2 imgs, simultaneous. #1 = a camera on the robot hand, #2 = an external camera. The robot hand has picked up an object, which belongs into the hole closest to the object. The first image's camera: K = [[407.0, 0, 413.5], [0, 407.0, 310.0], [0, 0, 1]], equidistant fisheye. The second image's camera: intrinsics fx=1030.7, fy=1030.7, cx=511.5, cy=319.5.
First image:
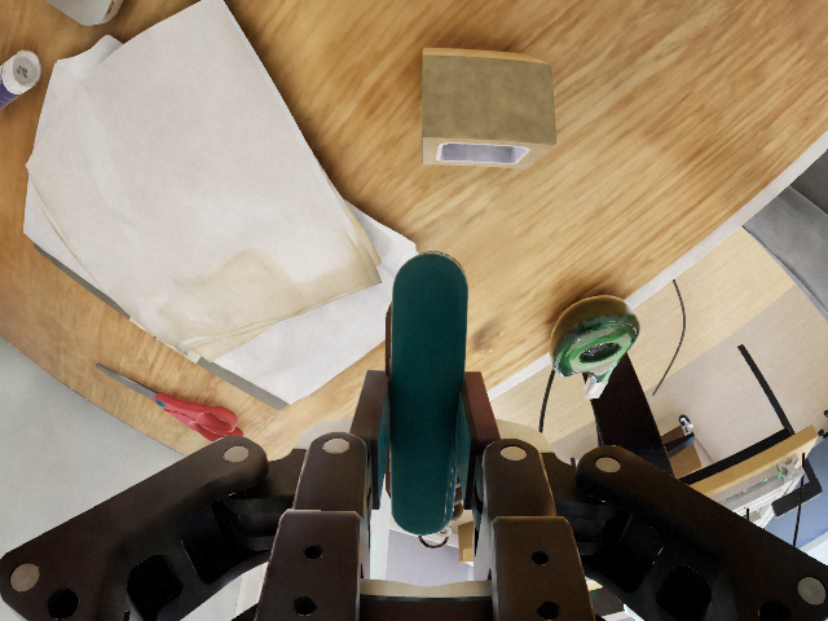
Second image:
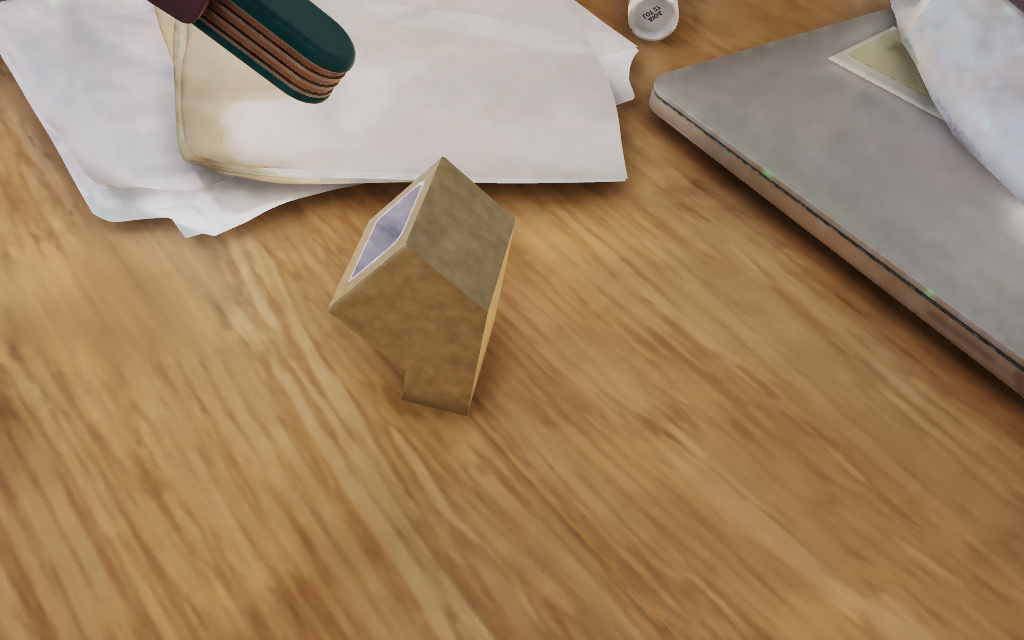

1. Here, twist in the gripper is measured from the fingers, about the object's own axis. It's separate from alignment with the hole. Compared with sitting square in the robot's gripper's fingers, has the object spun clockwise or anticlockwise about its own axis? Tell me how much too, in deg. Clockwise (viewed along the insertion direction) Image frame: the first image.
anticlockwise, 5°
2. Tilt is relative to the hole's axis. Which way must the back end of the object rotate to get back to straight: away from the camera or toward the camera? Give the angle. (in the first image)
Toward the camera, 4°
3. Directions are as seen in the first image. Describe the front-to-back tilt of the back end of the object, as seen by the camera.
Leaning away from the camera
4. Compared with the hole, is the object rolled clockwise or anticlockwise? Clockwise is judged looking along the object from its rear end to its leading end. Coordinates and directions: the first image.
anticlockwise
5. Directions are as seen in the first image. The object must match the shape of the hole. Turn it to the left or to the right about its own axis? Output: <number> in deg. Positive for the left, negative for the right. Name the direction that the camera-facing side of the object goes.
-5
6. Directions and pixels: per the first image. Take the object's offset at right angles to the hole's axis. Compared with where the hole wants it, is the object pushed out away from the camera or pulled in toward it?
Pulled in
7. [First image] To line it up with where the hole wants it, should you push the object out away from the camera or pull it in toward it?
Push out
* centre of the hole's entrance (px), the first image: [481, 153]
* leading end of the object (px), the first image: [432, 252]
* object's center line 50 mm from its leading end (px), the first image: [428, 422]
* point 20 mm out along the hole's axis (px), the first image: [481, 216]
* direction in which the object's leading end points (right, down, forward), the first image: [0.01, -0.98, -0.19]
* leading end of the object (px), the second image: [341, 80]
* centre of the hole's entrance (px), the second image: [387, 229]
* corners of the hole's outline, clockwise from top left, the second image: [377, 220], [424, 180], [398, 239], [350, 279]
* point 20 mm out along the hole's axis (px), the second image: [326, 179]
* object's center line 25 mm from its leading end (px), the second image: [256, 14]
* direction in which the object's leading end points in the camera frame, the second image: [0.77, 0.56, 0.32]
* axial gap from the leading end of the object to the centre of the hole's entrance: 32 mm
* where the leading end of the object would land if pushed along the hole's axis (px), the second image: [438, 163]
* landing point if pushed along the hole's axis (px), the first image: [433, 137]
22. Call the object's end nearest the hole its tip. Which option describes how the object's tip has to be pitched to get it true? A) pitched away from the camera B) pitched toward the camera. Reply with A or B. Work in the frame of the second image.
A
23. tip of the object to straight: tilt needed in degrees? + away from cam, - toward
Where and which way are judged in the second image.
+3°
